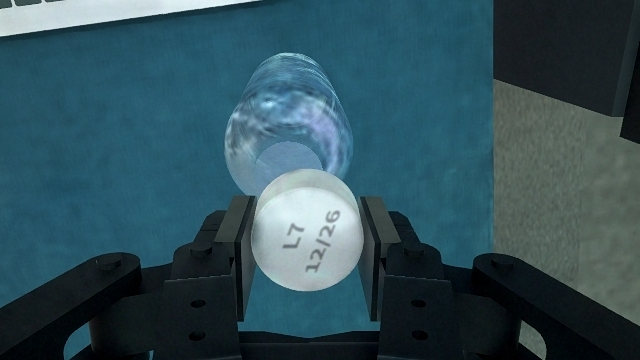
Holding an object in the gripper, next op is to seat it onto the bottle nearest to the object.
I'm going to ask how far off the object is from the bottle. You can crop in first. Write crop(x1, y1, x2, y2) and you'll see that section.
crop(160, 90, 390, 320)
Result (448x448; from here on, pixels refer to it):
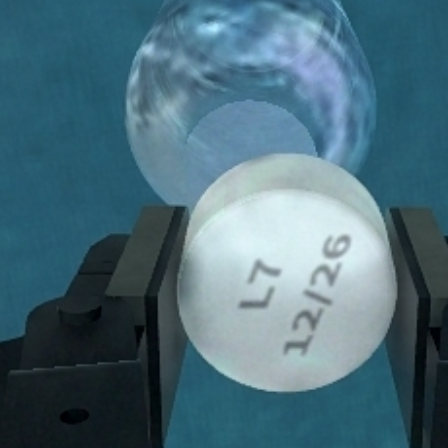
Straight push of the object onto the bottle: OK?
Not yet. Shift the object 5.6 mm left and 2.7 mm closer to the camera. Then guide it straight on.
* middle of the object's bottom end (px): (286, 249)
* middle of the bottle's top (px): (250, 166)
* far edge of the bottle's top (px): (254, 229)
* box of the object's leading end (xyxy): [185, 152, 387, 340]
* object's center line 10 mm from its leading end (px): (287, 274)
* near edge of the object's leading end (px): (282, 152)
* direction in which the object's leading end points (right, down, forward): [-0.04, -0.30, 0.95]
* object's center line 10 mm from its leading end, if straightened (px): (289, 275)
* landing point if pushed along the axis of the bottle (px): (280, 177)
